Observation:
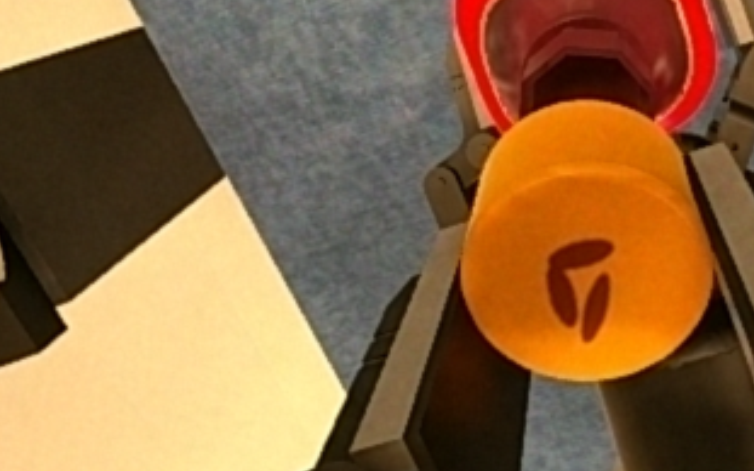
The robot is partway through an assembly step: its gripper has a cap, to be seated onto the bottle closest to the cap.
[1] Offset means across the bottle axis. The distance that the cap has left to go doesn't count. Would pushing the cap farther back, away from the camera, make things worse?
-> Yes
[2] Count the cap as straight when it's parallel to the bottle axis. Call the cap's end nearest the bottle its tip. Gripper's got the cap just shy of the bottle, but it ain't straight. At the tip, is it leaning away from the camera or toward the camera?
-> Toward
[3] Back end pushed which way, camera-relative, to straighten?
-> Toward the camera.
